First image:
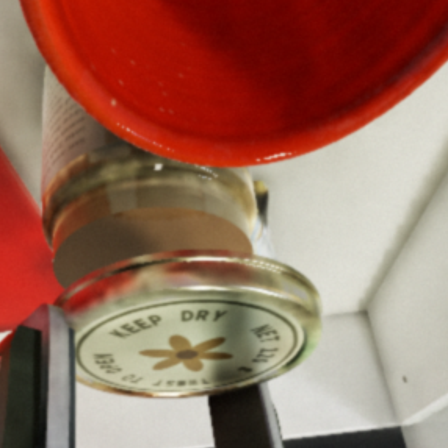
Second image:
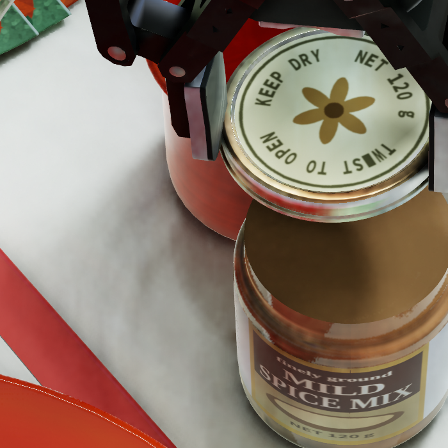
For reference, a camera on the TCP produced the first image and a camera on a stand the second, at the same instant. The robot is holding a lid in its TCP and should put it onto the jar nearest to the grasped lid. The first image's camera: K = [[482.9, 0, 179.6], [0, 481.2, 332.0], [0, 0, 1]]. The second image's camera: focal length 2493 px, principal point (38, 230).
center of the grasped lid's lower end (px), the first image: (184, 327)
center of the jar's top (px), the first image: (154, 269)
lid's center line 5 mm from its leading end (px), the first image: (186, 344)
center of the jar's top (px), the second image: (348, 233)
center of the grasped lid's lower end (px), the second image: (335, 126)
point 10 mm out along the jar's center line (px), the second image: (349, 216)
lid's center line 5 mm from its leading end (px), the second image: (334, 116)
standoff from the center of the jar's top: 31 mm
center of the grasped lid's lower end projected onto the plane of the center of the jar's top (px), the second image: (334, 180)
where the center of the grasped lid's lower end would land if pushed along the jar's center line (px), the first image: (174, 234)
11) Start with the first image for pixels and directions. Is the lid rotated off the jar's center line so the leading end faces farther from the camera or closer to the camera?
farther
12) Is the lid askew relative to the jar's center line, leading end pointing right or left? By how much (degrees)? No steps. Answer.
1° right
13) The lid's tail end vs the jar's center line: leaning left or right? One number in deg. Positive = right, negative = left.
-1
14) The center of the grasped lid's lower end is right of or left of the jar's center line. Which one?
right
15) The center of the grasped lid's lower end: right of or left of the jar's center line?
right
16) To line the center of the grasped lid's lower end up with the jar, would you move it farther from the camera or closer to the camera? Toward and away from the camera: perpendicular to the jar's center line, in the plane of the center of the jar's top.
farther
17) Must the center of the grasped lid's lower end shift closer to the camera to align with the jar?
no
